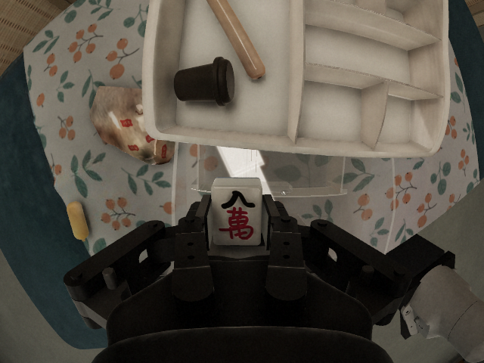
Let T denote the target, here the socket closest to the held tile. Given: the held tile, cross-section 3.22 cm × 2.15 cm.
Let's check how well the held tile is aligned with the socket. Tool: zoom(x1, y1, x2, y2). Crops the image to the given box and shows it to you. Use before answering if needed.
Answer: zoom(180, 140, 310, 270)
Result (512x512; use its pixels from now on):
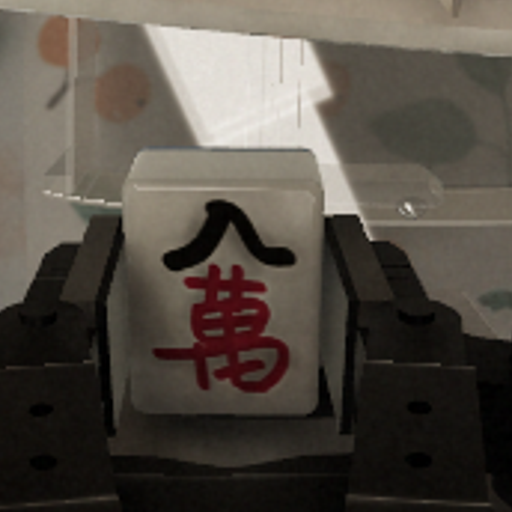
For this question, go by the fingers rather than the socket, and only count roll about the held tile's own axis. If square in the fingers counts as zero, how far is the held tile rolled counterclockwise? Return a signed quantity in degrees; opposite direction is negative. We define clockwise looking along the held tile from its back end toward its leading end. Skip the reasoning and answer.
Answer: -2.3
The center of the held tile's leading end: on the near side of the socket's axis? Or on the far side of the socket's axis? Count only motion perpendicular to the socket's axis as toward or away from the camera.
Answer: near side
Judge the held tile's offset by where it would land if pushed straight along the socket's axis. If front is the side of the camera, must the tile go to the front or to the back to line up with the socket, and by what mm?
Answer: To the back, 5.4 mm.
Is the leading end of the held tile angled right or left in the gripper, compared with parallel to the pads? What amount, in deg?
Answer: right, 0.2°
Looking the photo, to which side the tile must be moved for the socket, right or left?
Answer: Right
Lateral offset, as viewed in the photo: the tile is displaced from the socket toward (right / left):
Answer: Left
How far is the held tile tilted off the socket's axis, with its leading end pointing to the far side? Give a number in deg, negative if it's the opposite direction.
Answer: 5.5
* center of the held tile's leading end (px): (226, 387)
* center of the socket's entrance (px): (287, 390)
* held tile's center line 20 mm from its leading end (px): (225, 288)
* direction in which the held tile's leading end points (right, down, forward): [0.00, 0.96, 0.28]
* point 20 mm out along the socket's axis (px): (291, 290)
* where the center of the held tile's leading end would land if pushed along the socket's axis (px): (226, 400)
